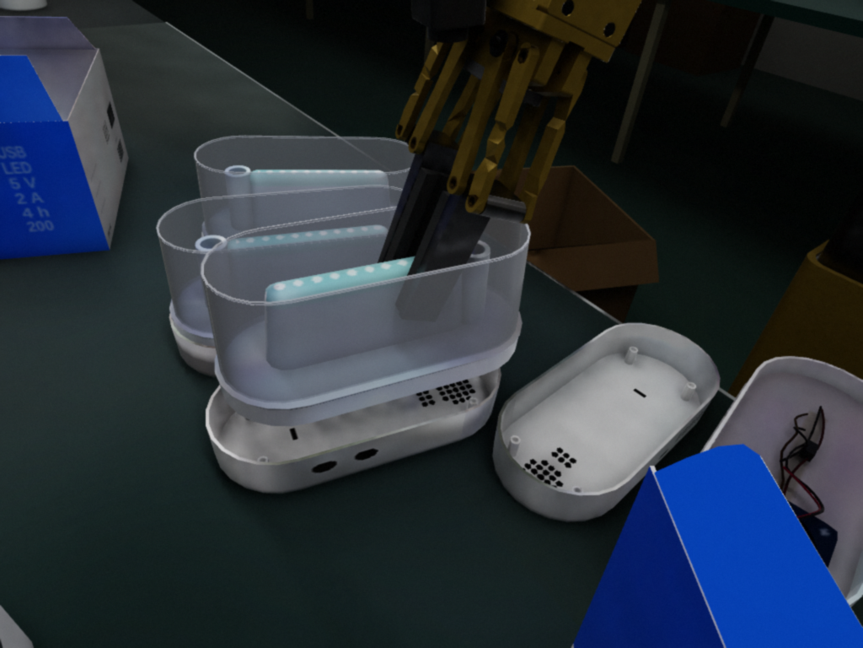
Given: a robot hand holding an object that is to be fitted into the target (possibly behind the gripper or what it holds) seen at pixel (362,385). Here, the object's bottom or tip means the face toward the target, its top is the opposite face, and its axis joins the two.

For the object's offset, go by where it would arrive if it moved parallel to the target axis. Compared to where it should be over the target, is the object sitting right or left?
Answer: right
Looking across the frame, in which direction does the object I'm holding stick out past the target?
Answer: To the right.
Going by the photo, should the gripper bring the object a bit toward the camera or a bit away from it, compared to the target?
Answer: A bit toward the camera, 3 mm.
